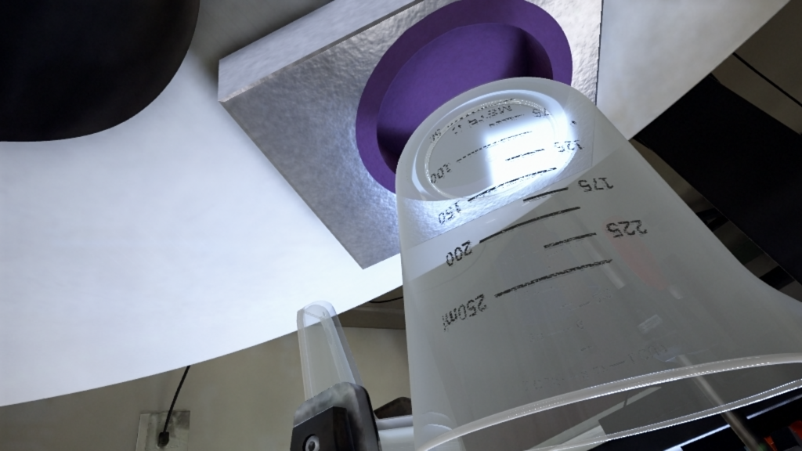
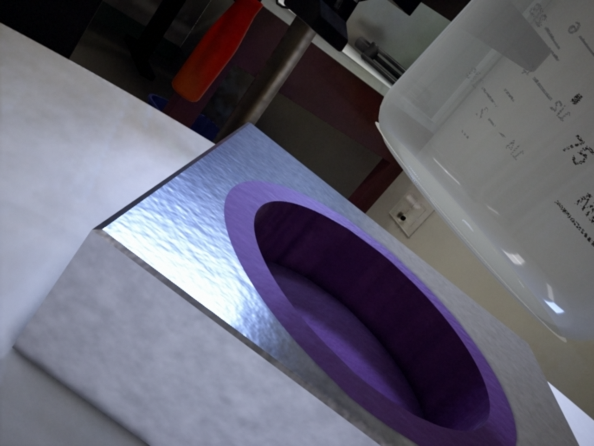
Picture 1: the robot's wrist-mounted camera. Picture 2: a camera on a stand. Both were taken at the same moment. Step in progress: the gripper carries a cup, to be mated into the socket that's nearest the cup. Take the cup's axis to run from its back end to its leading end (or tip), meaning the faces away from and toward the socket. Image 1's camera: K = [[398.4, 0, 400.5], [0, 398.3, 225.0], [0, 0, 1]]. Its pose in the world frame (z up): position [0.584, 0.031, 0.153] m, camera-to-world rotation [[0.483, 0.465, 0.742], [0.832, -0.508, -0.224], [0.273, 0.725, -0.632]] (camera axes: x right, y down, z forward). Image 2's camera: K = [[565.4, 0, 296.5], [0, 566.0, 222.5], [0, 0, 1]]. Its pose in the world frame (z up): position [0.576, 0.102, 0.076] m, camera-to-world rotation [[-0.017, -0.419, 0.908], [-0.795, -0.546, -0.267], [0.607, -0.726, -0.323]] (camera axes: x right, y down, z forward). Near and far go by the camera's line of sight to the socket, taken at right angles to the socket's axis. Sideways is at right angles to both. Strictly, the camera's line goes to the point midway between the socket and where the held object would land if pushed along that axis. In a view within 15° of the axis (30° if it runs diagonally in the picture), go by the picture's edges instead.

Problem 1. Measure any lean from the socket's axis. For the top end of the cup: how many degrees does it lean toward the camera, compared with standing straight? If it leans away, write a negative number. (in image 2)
-4°

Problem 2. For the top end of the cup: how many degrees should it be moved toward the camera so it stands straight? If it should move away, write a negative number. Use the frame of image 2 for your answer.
+4°

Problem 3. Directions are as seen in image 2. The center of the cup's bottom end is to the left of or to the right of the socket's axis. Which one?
Right

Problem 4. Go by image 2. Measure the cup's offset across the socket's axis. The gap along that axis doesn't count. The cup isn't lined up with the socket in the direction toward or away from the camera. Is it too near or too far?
Too near

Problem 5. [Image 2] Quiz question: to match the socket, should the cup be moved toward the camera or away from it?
Away from it
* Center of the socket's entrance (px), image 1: (465, 119)
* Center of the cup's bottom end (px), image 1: (490, 155)
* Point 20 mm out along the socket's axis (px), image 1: (486, 149)
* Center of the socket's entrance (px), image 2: (375, 301)
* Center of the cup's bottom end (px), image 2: (463, 229)
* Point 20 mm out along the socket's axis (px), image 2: (430, 244)
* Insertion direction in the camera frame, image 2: [-0.61, 0.73, 0.32]
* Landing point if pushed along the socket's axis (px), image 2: (380, 315)
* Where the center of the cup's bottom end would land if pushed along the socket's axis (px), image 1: (459, 110)
